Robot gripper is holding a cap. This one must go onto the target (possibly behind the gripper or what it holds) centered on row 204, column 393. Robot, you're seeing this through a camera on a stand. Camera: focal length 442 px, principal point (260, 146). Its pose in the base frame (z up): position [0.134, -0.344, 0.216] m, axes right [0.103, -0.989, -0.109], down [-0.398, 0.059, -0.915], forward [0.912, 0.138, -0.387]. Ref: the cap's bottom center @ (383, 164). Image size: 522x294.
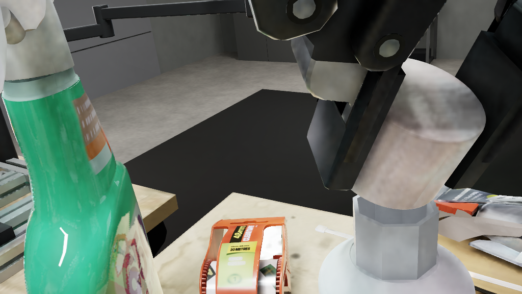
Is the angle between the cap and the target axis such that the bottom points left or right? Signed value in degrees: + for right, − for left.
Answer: -21
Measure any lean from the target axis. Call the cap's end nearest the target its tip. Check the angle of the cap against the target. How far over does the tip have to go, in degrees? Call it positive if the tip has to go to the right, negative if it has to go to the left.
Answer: +21°
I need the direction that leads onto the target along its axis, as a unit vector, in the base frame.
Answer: [0.00, 0.00, -1.00]
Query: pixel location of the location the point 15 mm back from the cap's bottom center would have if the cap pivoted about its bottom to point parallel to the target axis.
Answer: (383, 114)
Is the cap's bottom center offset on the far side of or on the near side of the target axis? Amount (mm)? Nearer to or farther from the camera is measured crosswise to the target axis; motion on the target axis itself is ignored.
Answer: 9.9 mm to the near side
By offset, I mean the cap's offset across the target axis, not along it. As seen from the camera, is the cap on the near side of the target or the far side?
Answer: near
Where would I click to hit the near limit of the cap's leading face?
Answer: (375, 205)
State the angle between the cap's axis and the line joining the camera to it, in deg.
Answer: 50
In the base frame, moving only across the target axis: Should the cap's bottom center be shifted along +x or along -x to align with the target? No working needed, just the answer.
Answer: +x
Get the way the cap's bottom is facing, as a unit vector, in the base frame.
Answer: [0.33, 0.31, -0.89]
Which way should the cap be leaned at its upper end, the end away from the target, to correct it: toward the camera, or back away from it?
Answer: Back away from it
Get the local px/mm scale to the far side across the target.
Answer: 1.6
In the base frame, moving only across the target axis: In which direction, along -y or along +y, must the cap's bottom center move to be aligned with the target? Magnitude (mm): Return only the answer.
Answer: 4.5 mm -y
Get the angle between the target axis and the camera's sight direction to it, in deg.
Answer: 59
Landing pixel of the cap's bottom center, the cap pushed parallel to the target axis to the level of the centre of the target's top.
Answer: (383, 221)
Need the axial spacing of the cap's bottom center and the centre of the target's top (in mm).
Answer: 19.0
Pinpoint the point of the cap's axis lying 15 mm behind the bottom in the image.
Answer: (404, 125)
